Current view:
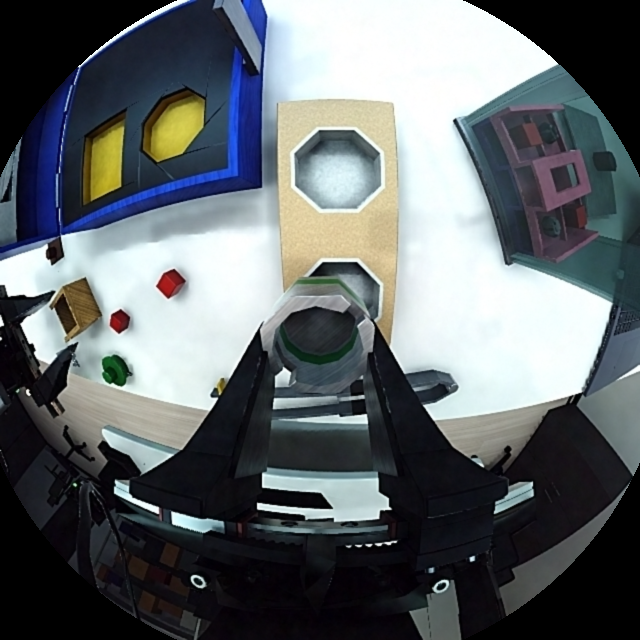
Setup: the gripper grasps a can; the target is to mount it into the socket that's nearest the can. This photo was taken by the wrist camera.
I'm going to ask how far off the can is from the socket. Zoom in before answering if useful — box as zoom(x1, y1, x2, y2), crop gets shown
zoom(220, 190, 420, 390)
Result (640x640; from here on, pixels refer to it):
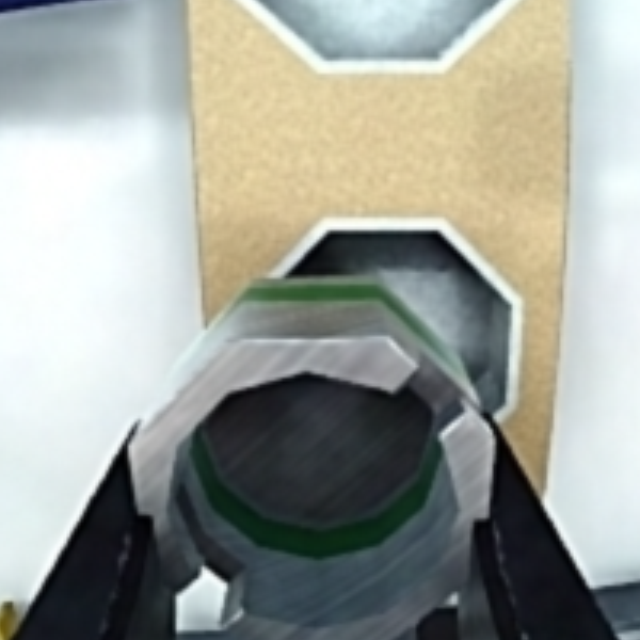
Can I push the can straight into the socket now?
Not yet. Move the can 10.6 mm right and 2.6 mm to the near side. Then push it straight in.
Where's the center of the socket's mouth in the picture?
x=383, y=356
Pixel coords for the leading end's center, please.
x=318, y=412
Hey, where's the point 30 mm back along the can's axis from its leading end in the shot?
x=311, y=512
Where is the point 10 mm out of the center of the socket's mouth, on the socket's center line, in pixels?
x=386, y=376
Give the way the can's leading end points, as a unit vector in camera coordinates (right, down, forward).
[0.02, -0.39, 0.92]
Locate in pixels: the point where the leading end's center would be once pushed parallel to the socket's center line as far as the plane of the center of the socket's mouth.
x=322, y=372
